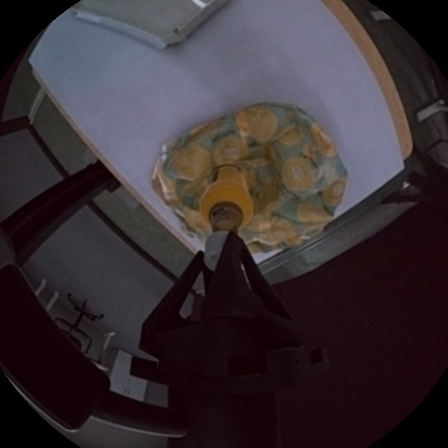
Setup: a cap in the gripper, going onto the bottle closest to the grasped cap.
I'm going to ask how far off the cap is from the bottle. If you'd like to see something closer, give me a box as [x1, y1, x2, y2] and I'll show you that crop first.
[180, 200, 280, 300]
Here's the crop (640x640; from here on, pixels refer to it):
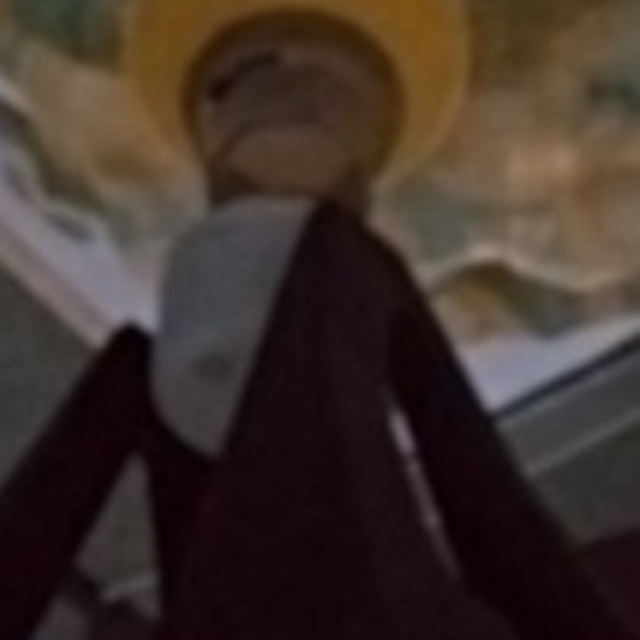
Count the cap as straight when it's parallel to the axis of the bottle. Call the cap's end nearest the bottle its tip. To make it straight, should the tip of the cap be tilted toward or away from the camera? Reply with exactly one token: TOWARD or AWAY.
AWAY
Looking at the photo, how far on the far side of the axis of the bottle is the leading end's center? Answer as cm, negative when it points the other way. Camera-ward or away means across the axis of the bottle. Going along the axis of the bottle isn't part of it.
0.0
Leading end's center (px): (281,284)
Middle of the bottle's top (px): (288,190)
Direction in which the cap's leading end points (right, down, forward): [0.03, -0.65, 0.76]
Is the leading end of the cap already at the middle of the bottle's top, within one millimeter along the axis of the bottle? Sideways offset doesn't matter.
No
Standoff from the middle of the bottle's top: 2.1 cm
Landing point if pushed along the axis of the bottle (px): (286,192)
